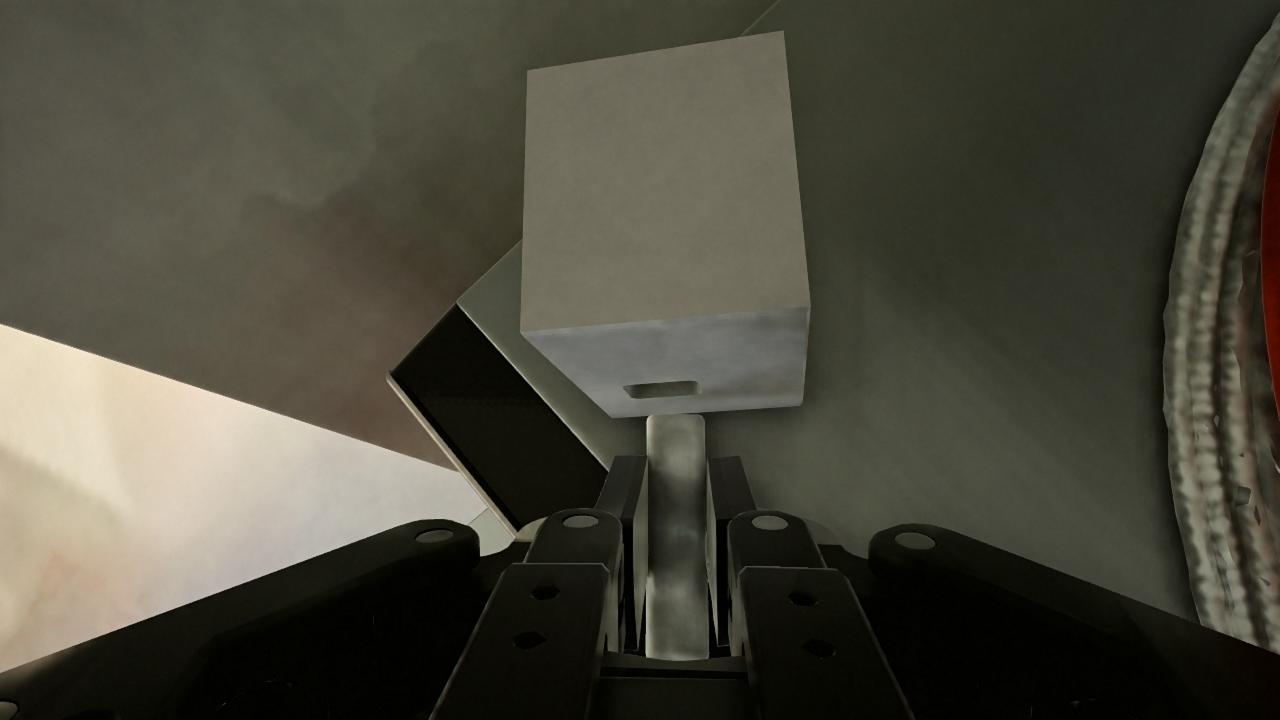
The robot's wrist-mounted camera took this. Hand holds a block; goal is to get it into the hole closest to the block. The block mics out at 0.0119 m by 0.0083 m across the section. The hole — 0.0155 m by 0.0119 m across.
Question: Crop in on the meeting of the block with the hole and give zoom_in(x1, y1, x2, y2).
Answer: zoom_in(490, 330, 820, 660)
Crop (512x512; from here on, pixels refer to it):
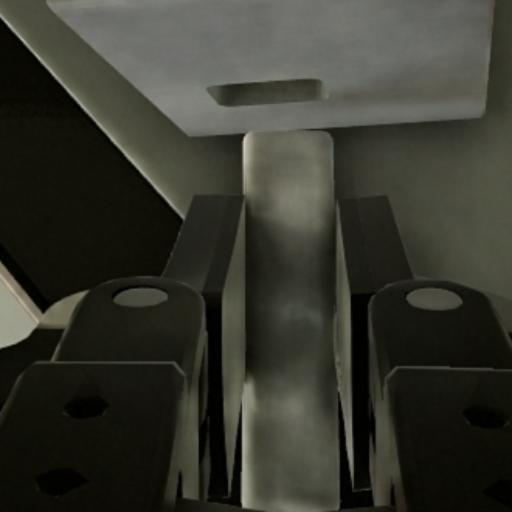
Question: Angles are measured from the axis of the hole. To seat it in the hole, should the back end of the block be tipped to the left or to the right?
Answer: right
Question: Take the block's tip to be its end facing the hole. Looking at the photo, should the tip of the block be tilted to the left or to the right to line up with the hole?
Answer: To the left.
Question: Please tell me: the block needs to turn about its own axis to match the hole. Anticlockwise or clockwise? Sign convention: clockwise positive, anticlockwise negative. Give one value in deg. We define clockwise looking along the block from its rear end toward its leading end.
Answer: -10.2
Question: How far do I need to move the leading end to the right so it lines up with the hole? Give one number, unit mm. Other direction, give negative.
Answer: -2
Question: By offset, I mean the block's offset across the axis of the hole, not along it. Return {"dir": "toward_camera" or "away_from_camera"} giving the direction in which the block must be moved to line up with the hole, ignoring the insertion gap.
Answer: {"dir": "toward_camera"}
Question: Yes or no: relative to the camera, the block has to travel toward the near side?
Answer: Yes
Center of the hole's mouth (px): (268, 93)
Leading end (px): (287, 135)
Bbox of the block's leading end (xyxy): [243, 128, 333, 142]
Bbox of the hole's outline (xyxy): [202, 77, 330, 107]
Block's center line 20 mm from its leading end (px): (288, 285)
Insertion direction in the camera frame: [-0.02, -0.96, 0.29]
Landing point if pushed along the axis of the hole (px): (286, 98)
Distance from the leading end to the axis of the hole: 4 mm
